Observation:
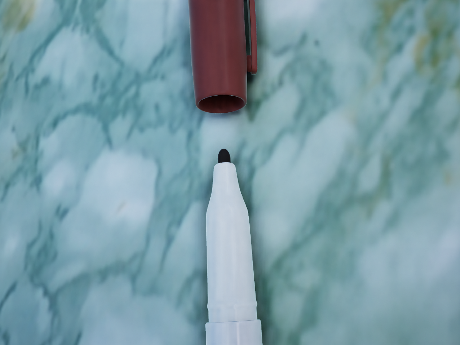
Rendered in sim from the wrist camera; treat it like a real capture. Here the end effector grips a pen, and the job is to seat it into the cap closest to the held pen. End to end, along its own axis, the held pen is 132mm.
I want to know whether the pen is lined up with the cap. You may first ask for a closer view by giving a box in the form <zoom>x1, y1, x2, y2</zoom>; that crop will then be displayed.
<zoom>140, 20, 380, 260</zoom>
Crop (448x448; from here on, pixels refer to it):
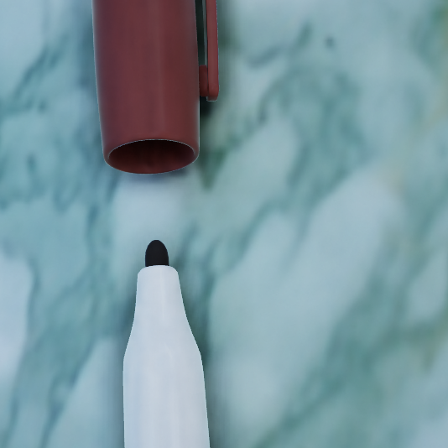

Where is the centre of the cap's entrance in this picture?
[151, 157]

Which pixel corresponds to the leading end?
[155, 239]

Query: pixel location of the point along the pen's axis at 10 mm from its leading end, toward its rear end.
[160, 332]

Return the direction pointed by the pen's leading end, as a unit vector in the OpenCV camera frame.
[-0.06, -0.96, 0.26]

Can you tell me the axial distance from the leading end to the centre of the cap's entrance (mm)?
10

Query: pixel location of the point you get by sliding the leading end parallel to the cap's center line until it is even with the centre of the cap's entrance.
[151, 149]

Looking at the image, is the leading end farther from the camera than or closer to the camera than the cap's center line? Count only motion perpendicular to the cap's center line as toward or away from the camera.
closer

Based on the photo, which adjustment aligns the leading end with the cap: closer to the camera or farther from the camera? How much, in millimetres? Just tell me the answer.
2 mm farther

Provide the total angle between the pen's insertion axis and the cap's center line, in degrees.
0
